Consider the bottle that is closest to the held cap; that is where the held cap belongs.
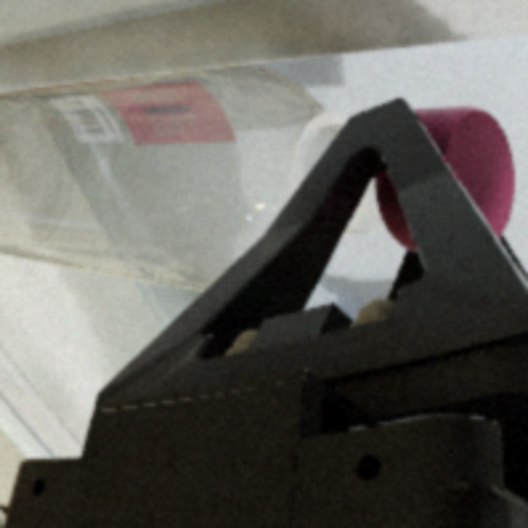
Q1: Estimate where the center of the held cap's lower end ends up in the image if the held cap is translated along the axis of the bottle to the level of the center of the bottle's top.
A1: (359, 181)
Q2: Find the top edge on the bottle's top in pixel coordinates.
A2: (364, 124)
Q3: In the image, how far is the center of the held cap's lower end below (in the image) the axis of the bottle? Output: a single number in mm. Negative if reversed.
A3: 0
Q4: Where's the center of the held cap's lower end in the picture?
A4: (418, 180)
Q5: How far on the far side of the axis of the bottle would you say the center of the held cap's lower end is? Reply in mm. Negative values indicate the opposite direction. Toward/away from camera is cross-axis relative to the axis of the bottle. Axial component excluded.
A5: -2
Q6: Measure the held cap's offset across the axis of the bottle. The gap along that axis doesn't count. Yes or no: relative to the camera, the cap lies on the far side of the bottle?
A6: No
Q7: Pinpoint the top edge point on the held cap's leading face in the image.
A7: (417, 109)
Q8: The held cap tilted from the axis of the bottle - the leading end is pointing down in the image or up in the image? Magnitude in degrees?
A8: 0°
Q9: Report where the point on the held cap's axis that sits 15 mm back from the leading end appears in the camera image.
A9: (478, 179)
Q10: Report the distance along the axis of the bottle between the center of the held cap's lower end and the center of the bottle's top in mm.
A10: 15 mm
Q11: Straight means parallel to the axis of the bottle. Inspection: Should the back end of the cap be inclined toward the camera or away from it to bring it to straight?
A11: The back end should be inclined 6° away from the camera.
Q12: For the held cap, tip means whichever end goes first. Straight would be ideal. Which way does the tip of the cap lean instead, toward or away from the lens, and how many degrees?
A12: Away from the lens, 6°
